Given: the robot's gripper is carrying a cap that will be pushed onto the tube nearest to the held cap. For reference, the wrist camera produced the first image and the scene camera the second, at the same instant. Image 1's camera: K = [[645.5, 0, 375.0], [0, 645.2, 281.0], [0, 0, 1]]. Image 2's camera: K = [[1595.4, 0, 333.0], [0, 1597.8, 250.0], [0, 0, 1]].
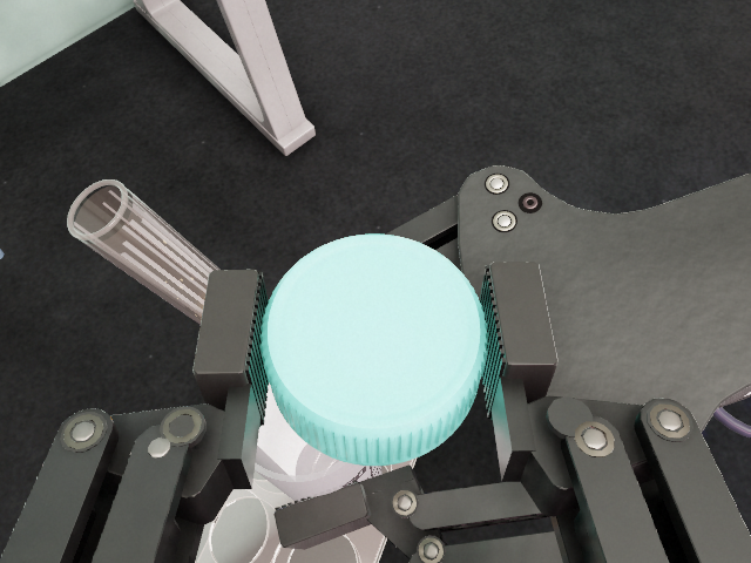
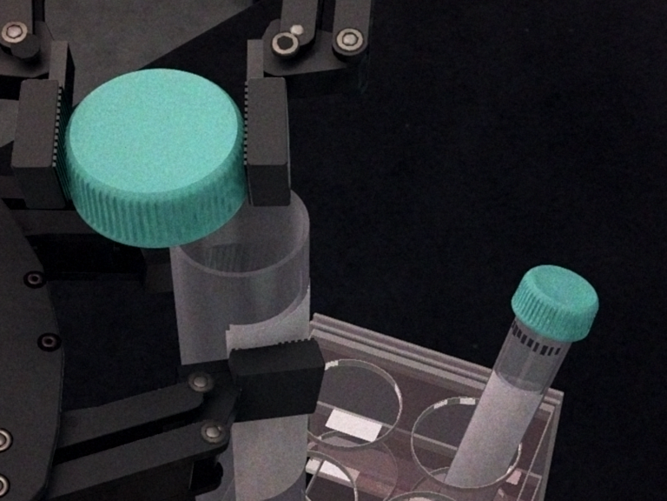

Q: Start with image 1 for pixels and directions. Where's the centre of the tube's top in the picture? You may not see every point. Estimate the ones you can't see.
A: (299, 402)

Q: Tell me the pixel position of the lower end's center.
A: (374, 360)

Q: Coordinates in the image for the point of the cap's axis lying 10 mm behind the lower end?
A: (373, 335)

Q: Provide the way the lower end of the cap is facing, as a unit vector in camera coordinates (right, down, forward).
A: [0.01, 0.49, 0.87]

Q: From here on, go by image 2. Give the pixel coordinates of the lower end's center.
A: (160, 178)

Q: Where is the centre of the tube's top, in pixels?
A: (238, 223)

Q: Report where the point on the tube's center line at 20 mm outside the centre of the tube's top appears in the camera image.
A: (234, 151)

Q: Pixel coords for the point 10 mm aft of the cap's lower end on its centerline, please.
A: (155, 142)

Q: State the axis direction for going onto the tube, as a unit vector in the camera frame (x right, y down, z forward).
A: [-0.01, 0.67, 0.74]

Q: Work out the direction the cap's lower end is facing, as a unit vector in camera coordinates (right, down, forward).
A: [0.01, 0.62, 0.78]

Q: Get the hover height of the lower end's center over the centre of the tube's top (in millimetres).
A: 15.5 mm

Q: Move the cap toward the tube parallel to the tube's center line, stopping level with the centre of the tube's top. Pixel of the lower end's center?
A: (166, 233)

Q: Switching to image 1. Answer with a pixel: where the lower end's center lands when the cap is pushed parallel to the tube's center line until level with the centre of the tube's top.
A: (376, 387)

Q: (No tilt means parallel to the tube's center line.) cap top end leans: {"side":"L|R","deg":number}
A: {"side":"R","deg":1.7}

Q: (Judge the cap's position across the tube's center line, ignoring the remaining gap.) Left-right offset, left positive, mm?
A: -14.3 mm

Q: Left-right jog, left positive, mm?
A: 14.3 mm

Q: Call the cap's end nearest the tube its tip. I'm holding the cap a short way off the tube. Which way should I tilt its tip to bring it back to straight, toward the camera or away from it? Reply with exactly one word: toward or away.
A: away

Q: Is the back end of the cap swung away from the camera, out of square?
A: Yes

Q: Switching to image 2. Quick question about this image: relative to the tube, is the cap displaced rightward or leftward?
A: It's displaced leftward.

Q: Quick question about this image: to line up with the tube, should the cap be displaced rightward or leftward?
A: It should be displaced rightward.
